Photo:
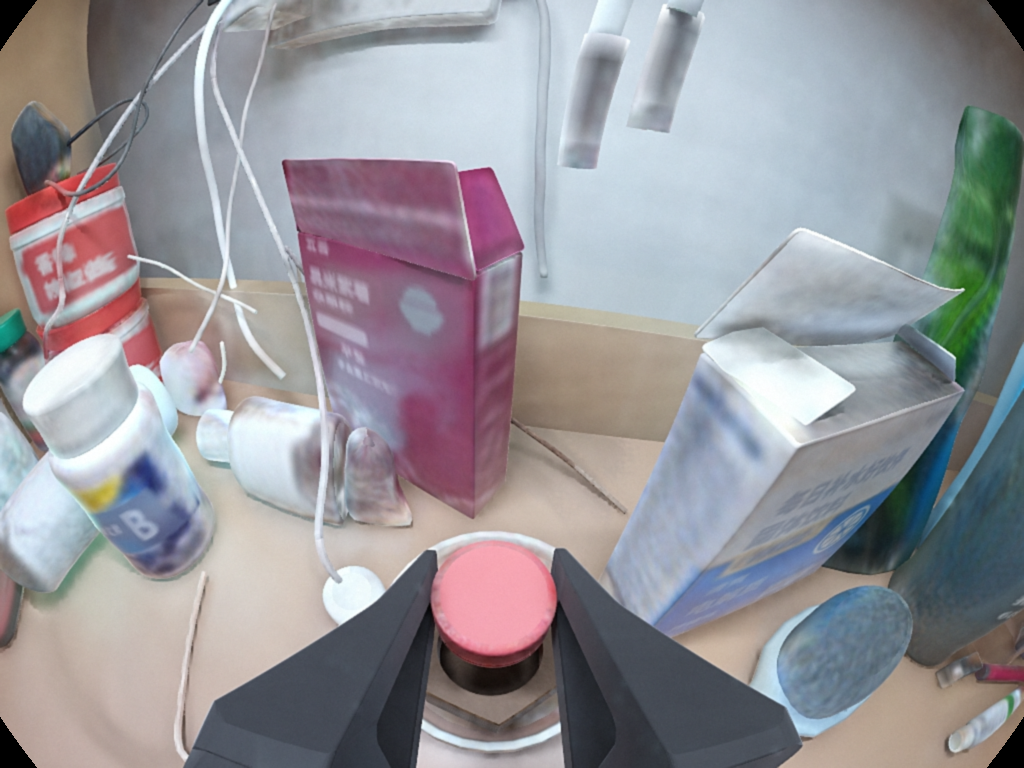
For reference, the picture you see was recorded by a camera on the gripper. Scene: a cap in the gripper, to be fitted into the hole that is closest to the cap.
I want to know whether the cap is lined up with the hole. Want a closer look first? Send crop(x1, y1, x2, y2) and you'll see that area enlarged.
crop(360, 540, 580, 760)
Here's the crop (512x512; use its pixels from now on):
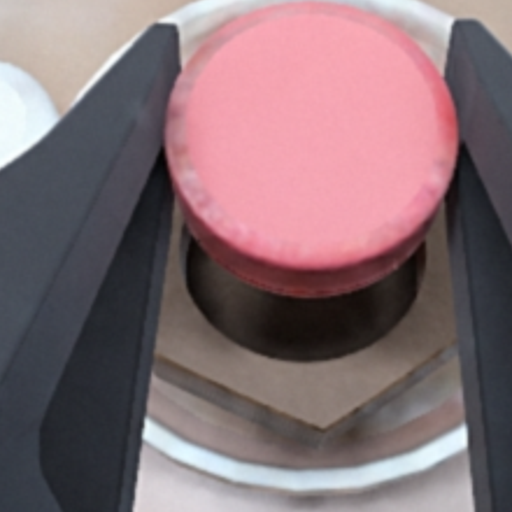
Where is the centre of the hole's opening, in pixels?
[303, 248]
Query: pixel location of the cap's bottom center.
[308, 170]
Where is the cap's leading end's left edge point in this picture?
[174, 157]
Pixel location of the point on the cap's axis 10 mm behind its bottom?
[310, 146]
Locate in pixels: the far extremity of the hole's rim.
[310, 141]
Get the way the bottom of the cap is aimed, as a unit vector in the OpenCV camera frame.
[-0.06, 0.73, 0.68]
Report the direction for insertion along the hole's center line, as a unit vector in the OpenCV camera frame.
[-0.06, 0.80, 0.60]
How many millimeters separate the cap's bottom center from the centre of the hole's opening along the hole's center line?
28 mm
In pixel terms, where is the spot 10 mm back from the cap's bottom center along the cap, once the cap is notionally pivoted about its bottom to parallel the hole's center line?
[310, 138]
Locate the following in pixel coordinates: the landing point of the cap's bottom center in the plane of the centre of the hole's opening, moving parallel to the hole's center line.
[304, 238]
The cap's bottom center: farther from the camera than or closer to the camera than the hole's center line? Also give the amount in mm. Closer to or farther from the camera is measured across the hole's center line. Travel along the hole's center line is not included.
2 mm farther
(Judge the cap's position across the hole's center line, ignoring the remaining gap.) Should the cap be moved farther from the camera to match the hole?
No
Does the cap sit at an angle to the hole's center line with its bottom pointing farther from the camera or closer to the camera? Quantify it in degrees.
5.7 deg farther
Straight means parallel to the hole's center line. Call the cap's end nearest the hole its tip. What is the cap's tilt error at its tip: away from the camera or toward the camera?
The tip is off by 5.7° away from the camera.
